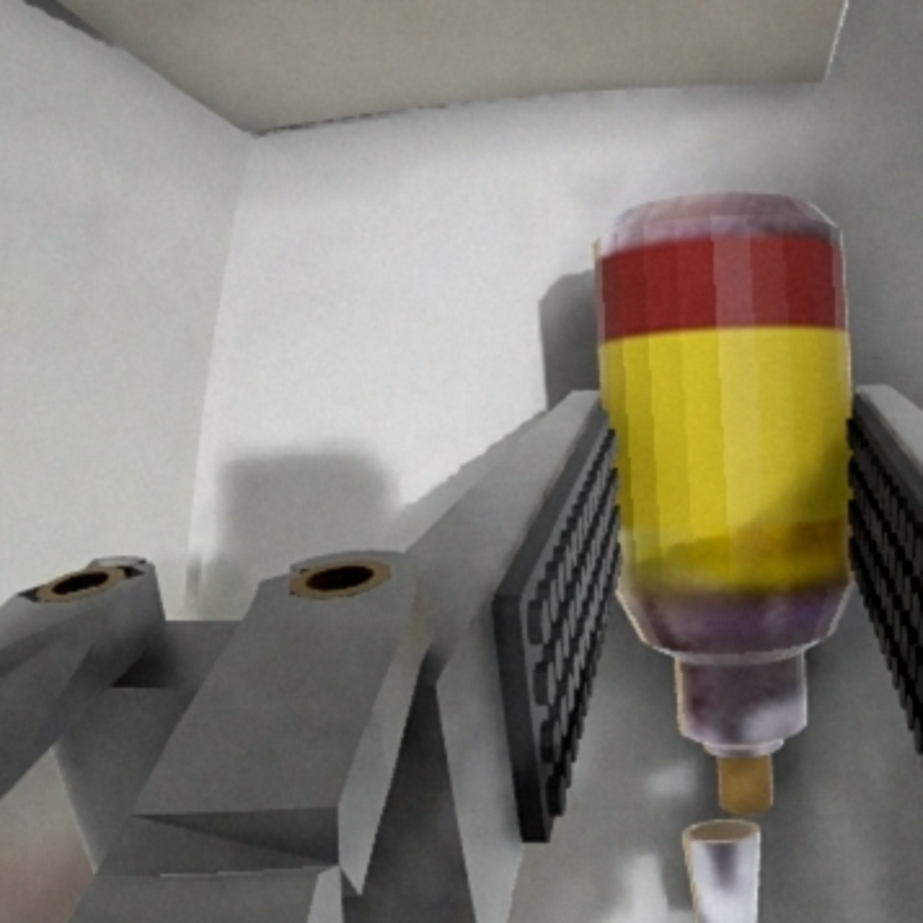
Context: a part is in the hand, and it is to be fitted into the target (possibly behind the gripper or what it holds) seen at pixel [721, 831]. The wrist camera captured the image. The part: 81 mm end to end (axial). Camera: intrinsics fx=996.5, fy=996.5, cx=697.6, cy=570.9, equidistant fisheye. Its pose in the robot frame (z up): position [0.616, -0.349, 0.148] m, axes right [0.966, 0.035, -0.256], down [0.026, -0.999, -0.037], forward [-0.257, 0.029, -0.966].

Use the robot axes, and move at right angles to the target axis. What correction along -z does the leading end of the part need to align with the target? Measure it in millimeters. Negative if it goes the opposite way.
-6
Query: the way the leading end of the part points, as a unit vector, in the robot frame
[0.04, -0.98, -0.19]
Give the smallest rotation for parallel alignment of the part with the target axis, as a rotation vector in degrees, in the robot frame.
[-6, -1, 2]
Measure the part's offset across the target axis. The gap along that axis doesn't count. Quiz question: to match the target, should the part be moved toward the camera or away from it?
Toward it
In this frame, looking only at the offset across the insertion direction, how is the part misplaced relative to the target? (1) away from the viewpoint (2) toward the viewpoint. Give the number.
1
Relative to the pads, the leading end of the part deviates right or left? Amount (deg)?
Right, 1.8 deg
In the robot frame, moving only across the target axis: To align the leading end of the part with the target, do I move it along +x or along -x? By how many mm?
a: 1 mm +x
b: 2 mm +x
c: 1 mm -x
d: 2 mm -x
d
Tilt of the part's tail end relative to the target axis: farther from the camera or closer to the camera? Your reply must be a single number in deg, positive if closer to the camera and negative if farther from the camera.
6.6
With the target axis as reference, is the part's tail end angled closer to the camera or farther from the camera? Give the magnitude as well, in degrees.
Closer, 6.6 deg
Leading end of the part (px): [746, 803]
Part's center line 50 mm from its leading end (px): [729, 443]
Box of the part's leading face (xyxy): [720, 794, 772, 813]
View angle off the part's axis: 68.0 deg
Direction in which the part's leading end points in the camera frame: [0.05, 0.99, 0.15]
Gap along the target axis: 2 mm
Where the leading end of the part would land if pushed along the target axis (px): [747, 819]
